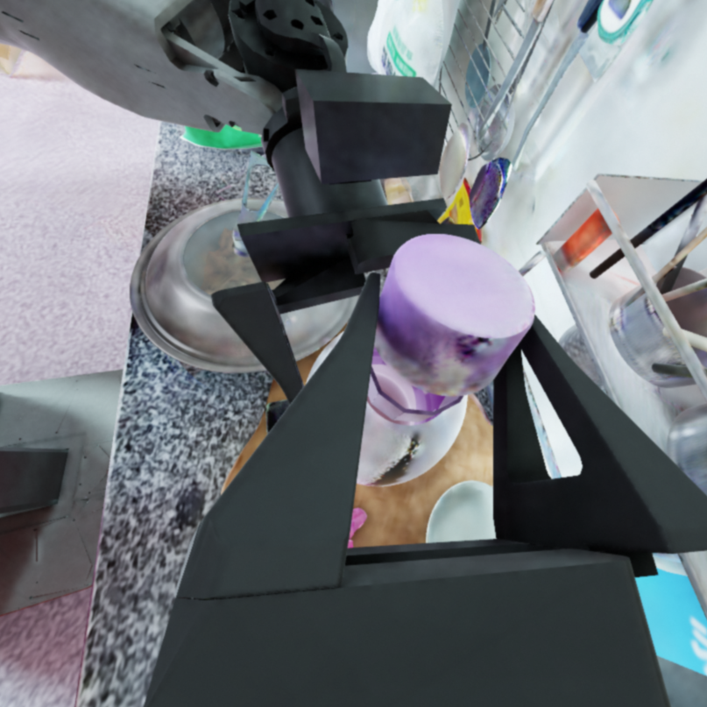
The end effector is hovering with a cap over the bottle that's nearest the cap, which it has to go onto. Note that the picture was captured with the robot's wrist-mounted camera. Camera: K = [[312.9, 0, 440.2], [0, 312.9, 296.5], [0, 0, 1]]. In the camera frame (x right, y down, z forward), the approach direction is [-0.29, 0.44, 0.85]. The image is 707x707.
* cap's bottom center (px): x=439, y=334
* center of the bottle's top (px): x=424, y=357
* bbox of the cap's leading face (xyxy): [370, 286, 501, 397]
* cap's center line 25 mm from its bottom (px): x=464, y=284
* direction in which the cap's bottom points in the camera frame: [-0.32, 0.69, 0.65]
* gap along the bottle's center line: 12 mm
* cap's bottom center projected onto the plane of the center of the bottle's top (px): x=430, y=344
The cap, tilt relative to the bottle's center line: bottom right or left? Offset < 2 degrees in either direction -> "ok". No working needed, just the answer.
left
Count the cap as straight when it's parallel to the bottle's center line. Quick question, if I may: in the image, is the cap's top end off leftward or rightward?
It is off 3° rightward.
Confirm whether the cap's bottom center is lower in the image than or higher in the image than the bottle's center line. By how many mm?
higher, 5 mm
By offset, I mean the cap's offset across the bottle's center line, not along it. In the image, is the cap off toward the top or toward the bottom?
Top
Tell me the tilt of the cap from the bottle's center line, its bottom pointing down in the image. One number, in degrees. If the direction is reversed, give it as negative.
19
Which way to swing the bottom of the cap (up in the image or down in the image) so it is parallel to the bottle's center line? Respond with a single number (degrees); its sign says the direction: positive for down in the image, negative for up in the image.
-19
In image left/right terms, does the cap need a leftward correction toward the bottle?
Yes
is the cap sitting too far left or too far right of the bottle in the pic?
too far right
